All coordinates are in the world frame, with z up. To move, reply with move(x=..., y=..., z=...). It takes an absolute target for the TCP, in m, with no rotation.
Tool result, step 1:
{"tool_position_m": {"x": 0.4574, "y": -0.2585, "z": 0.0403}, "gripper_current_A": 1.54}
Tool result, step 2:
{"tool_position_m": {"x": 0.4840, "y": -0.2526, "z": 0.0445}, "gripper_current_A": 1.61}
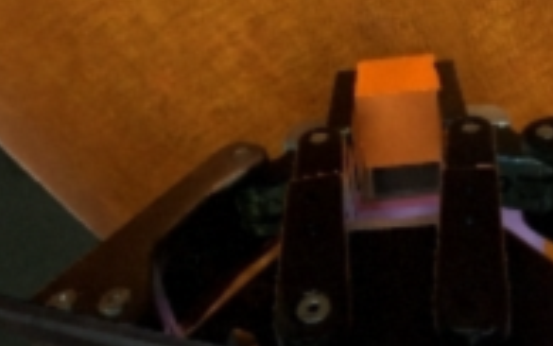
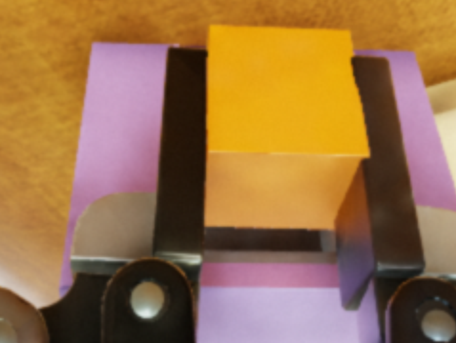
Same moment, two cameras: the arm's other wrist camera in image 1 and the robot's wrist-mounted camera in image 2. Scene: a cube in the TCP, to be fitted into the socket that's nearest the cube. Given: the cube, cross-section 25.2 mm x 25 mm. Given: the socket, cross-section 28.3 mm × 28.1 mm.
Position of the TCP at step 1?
{"x": 0.4574, "y": -0.2585, "z": 0.0403}
